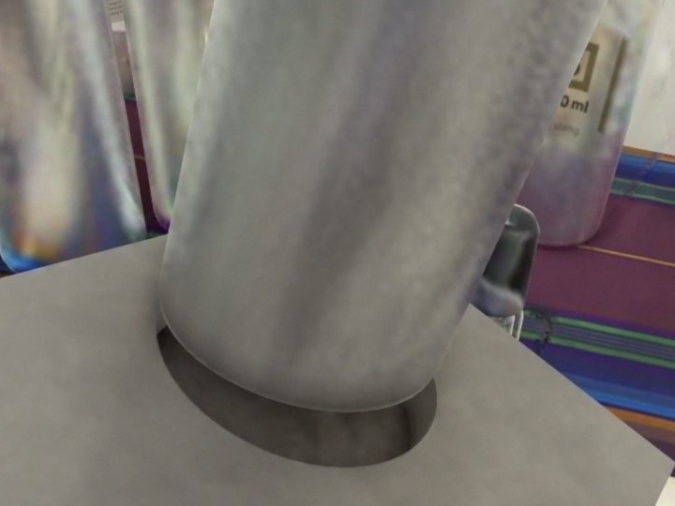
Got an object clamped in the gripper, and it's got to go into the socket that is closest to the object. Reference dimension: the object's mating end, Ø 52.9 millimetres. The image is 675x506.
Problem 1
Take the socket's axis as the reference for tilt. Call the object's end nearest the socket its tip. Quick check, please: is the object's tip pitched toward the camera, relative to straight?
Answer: Yes
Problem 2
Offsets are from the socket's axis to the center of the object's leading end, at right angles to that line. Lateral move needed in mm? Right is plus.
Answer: 3 mm
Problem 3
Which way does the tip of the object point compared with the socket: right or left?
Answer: Right
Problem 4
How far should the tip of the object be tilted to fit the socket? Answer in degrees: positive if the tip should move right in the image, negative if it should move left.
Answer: -6°
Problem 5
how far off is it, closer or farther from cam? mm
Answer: farther, 4 mm
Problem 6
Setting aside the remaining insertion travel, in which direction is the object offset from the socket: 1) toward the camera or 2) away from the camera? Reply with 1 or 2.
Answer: 2
